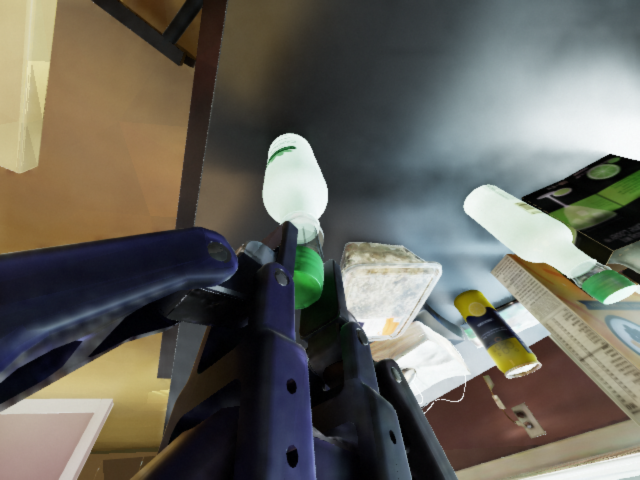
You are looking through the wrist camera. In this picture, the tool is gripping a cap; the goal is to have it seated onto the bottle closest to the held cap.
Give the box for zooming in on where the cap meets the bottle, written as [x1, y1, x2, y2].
[250, 210, 360, 320]
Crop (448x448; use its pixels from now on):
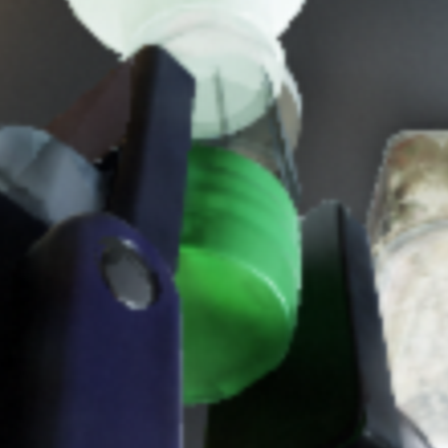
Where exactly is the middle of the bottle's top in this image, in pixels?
(219,199)
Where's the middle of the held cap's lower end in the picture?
(192,224)
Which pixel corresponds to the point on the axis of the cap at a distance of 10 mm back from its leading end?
(184,282)
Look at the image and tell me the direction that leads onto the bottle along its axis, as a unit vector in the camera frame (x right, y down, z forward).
[-0.14, -0.61, 0.78]
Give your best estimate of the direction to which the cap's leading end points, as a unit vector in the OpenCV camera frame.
[0.01, -0.56, 0.83]
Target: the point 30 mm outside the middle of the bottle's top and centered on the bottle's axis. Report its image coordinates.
(243,403)
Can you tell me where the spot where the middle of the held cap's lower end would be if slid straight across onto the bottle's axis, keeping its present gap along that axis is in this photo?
(222,222)
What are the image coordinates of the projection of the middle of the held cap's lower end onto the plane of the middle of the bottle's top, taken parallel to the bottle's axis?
(190,200)
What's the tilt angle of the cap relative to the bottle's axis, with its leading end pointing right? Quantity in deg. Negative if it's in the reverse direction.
8
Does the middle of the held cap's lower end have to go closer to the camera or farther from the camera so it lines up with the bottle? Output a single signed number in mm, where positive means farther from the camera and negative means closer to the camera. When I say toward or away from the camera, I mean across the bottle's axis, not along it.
0.2
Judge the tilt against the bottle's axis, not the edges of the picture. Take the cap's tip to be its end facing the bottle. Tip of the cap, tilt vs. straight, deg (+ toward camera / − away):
-4°
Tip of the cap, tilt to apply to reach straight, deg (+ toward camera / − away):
4°
